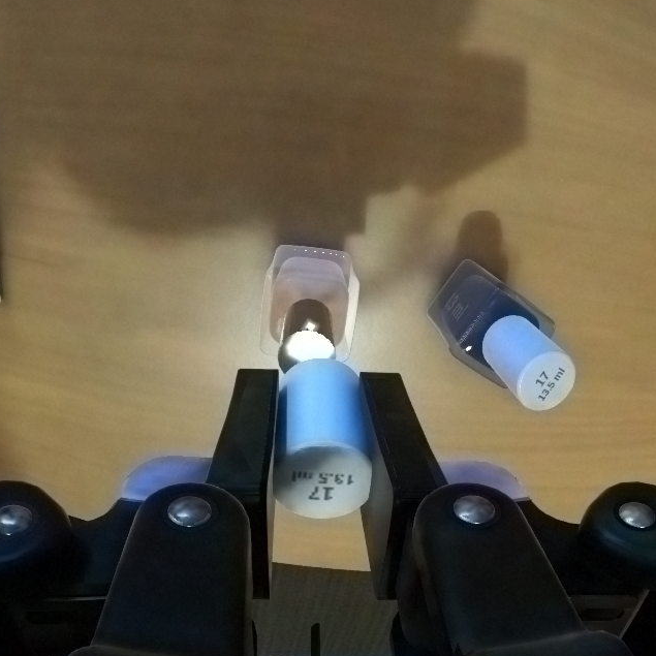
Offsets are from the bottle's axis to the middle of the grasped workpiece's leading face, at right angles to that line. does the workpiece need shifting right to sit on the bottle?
no

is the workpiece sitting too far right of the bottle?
yes

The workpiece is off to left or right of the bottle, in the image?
Right

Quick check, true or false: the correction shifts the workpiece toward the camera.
True

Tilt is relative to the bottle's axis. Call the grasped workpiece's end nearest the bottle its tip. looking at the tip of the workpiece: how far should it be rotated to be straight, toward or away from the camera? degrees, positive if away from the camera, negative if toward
+3°
